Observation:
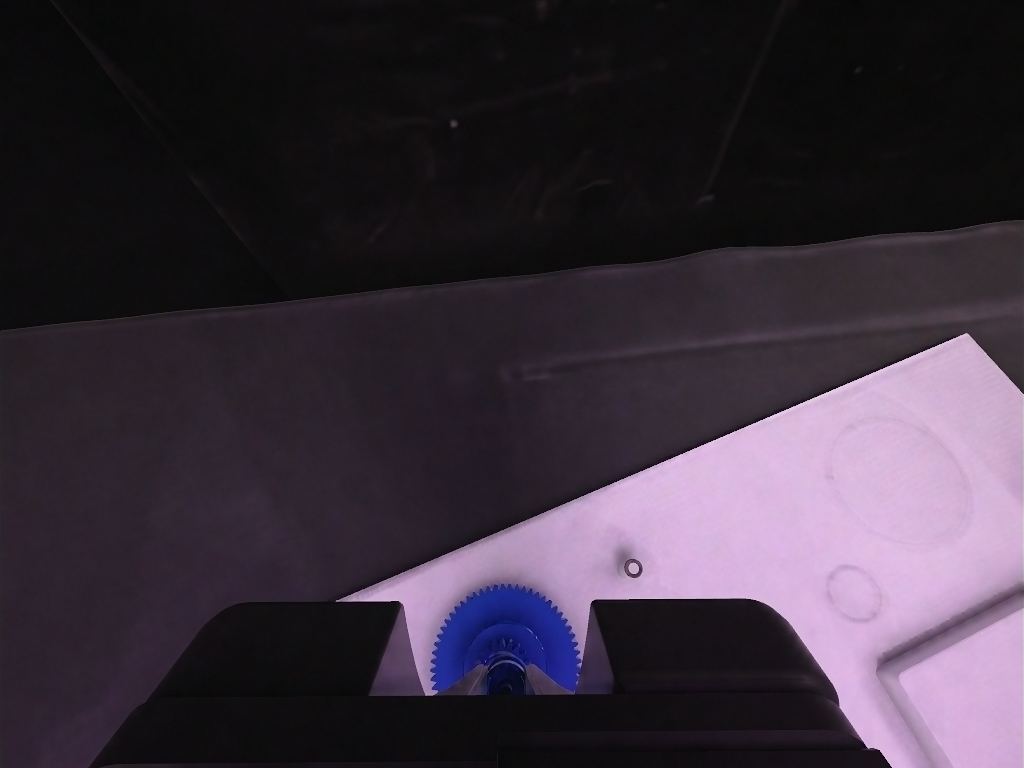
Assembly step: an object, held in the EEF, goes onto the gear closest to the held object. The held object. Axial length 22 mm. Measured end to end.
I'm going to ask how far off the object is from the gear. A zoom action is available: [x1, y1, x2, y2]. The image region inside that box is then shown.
[440, 610, 560, 730]
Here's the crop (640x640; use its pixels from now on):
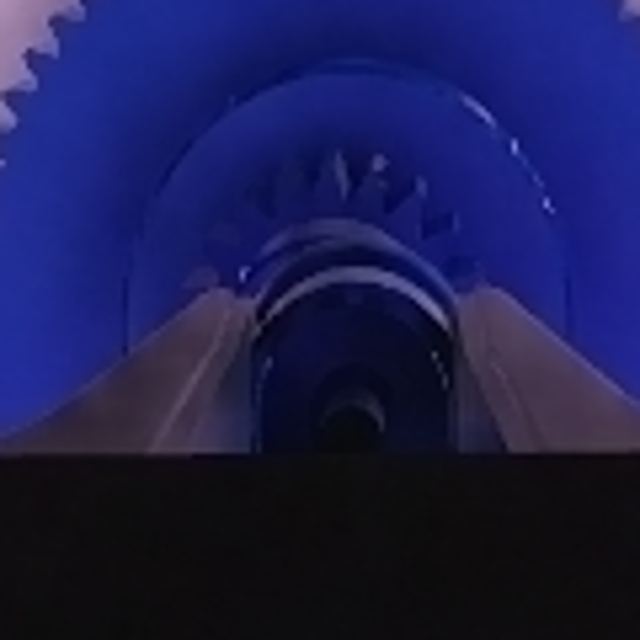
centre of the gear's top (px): [325, 369]
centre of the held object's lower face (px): [356, 373]
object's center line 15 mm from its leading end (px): [353, 422]
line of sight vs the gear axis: 8.8°
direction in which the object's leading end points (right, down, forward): [0.00, 0.40, 0.92]
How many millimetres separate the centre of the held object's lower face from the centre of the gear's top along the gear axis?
Unclear when looking along the axis: probably 12 to 32 mm. A look from the side would settle it.
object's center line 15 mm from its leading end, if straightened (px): [347, 421]
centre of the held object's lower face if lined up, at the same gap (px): [313, 415]
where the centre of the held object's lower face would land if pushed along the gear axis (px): [364, 331]
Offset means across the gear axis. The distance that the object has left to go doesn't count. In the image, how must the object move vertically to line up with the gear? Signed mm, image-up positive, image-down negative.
-2.1 mm
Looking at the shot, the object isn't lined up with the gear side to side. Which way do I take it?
Left
